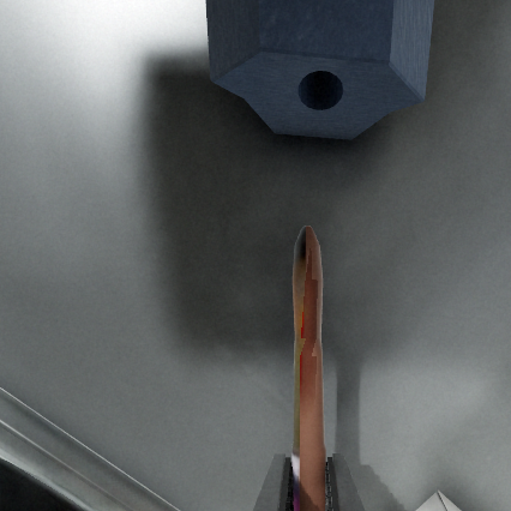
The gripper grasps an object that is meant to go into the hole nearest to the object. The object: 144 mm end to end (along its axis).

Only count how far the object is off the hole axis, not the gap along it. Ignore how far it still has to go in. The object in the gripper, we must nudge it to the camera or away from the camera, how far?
Away from the camera, 2.3 mm.
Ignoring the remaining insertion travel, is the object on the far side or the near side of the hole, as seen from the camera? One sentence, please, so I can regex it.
It is on the near side.
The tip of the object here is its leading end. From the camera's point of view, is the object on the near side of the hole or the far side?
The near side.
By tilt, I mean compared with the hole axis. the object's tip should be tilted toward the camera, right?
yes
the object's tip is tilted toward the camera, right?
no
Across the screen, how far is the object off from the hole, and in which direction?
3.5 mm to the left
